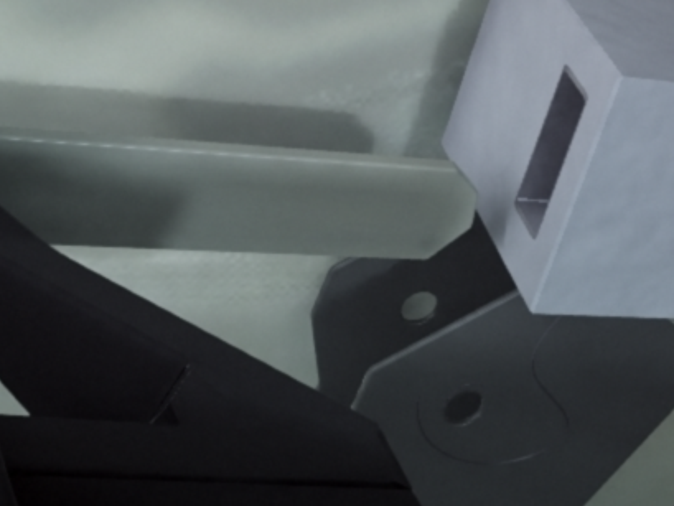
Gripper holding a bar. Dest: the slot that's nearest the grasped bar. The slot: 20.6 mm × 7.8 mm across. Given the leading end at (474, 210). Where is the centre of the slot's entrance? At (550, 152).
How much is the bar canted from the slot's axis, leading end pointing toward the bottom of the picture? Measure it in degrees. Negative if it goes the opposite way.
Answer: 0

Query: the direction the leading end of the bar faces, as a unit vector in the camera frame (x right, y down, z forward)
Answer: [0.85, 0.14, 0.50]

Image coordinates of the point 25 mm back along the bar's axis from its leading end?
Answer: (294, 199)

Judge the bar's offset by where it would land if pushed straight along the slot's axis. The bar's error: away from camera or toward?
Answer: Away from the camera.

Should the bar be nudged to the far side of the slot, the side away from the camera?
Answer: No

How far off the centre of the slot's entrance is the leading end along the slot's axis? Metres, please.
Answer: 0.0057 m

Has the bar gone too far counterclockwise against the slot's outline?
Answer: No

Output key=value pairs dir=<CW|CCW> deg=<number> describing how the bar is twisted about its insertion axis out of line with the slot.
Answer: dir=CW deg=4

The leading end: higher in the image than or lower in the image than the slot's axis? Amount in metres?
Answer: 0.0083 m lower

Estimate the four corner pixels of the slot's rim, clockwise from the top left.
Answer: (564, 68), (586, 100), (535, 235), (516, 201)

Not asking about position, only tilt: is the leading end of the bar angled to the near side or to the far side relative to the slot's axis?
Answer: Far side

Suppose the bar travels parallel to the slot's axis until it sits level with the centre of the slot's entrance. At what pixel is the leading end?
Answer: (513, 213)
